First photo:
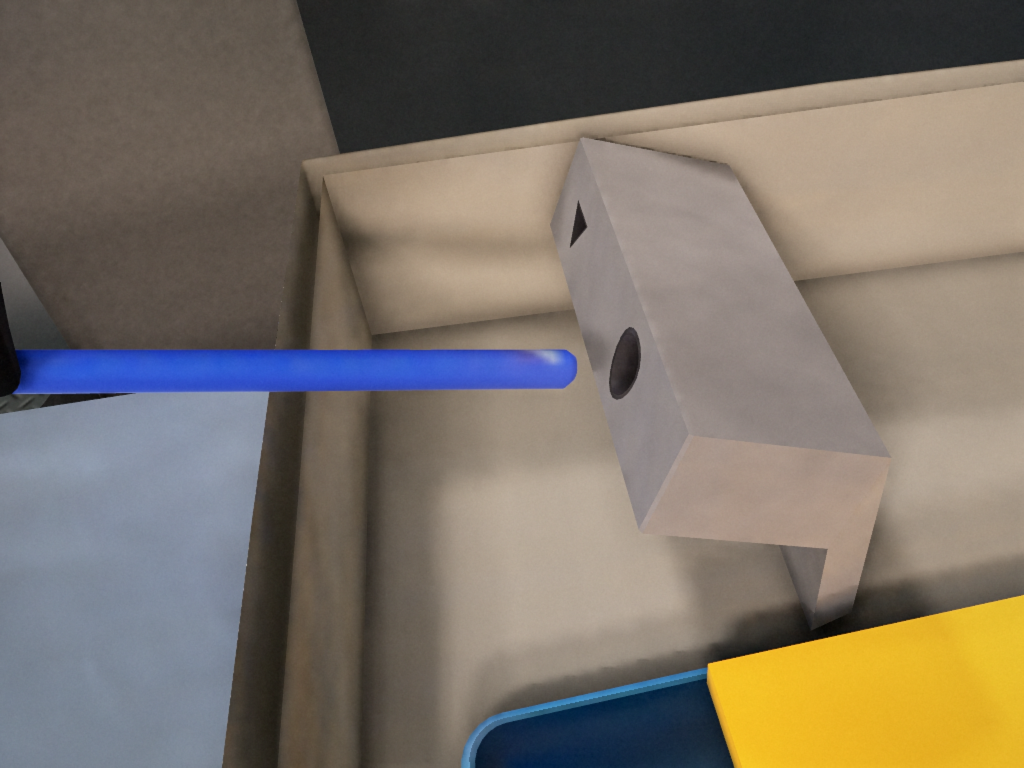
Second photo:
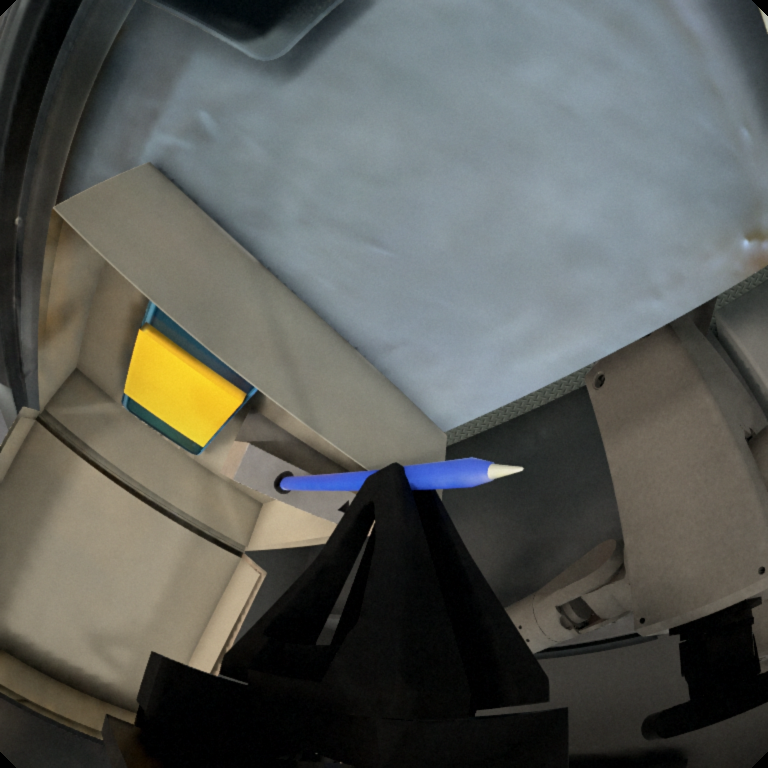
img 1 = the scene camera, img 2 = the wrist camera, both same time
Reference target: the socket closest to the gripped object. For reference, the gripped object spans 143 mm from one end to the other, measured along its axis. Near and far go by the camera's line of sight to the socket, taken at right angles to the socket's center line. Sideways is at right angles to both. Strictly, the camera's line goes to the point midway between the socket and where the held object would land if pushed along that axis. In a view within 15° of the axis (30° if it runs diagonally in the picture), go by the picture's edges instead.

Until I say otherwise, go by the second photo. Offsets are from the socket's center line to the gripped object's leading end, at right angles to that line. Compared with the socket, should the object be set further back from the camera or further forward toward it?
Further back

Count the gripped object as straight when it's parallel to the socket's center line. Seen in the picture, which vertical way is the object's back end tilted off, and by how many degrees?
Up, 8°
